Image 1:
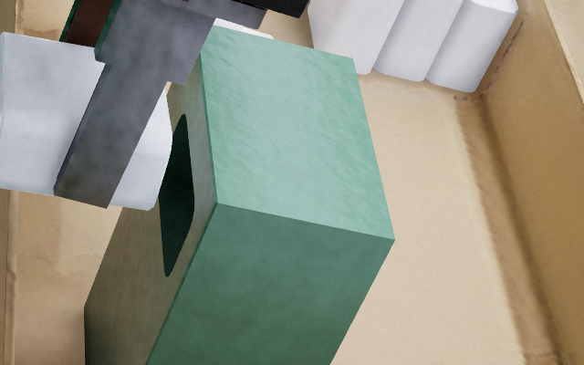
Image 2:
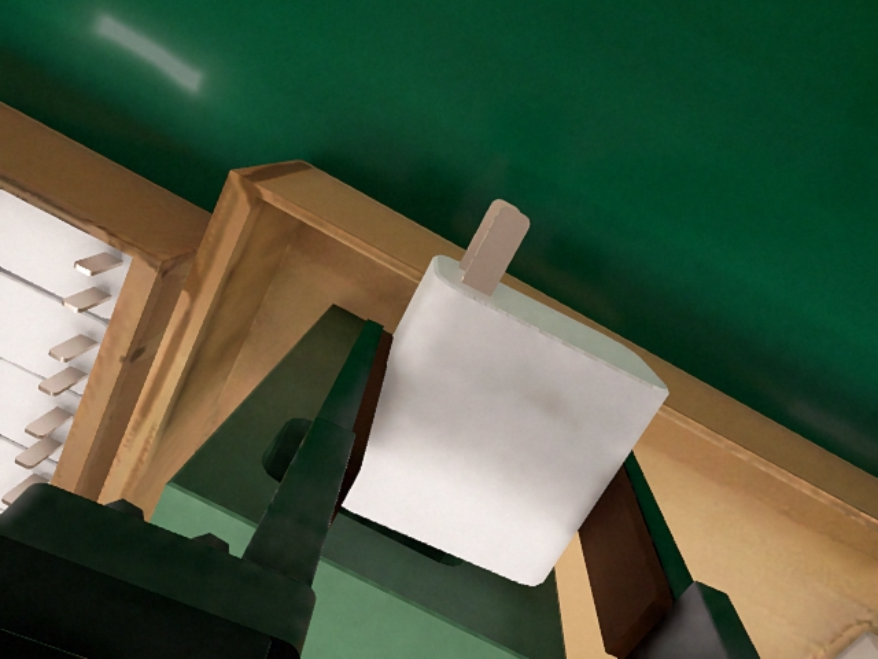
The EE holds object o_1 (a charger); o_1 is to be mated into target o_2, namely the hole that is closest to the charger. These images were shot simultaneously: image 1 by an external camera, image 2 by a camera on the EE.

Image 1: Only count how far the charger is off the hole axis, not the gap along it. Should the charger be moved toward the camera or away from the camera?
toward the camera
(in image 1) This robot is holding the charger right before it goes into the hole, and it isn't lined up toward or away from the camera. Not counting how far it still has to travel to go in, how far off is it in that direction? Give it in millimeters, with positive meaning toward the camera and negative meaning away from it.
-4.5 mm
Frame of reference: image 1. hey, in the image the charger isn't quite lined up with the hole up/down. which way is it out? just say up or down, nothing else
up
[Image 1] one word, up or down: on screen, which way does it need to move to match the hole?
down
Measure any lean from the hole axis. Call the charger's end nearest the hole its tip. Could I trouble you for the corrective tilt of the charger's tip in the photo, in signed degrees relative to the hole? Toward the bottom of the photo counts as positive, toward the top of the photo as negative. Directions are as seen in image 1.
+3°
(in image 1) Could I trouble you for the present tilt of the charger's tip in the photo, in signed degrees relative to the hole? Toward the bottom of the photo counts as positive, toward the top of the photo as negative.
-3°
